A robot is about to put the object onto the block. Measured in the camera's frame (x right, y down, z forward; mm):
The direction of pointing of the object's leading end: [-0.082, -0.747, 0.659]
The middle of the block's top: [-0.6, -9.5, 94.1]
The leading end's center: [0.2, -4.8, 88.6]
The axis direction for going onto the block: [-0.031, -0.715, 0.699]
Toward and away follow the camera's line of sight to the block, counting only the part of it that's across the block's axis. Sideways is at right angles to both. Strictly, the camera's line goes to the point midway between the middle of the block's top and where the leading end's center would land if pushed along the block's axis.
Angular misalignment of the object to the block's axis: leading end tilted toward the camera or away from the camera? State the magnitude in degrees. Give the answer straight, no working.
Toward, 3.0°

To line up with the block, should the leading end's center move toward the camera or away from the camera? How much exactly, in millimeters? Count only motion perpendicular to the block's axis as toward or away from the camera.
Away, 1 mm

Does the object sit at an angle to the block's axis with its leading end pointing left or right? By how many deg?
Left, 2.8°
